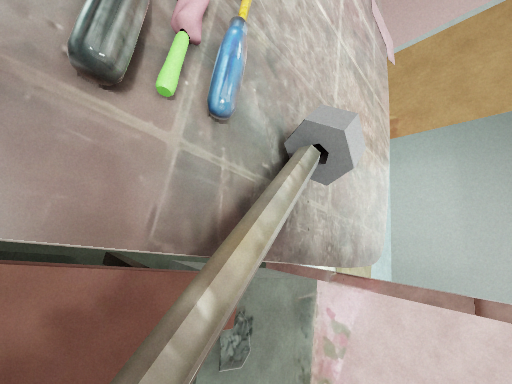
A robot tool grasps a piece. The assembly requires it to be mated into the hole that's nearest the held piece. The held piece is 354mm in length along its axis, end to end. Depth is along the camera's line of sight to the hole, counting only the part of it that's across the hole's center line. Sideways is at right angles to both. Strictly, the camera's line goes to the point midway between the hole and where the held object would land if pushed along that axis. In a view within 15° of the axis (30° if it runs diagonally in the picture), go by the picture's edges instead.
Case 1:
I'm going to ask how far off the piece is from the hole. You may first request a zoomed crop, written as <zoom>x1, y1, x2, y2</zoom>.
<zoom>260, 100, 360, 200</zoom>
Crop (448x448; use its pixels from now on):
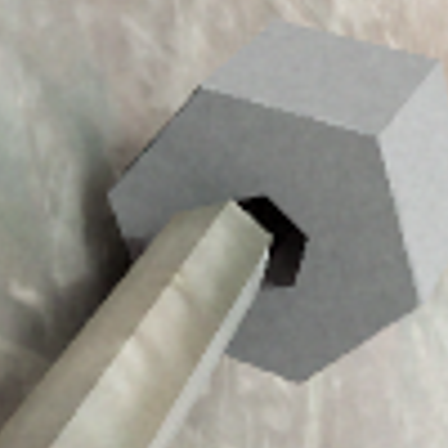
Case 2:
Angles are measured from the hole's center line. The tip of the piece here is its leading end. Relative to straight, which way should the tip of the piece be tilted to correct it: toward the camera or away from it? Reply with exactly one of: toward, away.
toward
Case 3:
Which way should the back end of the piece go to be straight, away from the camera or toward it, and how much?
Away from the camera, 7 degrees.
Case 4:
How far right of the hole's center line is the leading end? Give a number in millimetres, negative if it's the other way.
-4.8
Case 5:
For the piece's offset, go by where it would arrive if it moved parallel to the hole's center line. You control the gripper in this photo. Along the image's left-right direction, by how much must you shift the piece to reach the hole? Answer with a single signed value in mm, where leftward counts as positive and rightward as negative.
-4.8 mm
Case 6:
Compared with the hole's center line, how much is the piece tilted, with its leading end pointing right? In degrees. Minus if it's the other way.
-4
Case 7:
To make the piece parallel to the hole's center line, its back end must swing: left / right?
left
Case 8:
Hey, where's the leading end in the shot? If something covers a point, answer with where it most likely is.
(221, 245)
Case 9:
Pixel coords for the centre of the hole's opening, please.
(253, 245)
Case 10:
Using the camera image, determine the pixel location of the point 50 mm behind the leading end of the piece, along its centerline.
(134, 374)
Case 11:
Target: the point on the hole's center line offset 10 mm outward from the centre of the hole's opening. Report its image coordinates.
(233, 269)
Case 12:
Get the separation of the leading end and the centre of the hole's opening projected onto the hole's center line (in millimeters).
7.6 mm
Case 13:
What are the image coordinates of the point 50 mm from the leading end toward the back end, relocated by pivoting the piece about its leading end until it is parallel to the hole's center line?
(98, 383)
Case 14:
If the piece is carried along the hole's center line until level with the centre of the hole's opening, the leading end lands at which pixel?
(236, 228)
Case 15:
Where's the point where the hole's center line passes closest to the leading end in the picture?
(238, 263)
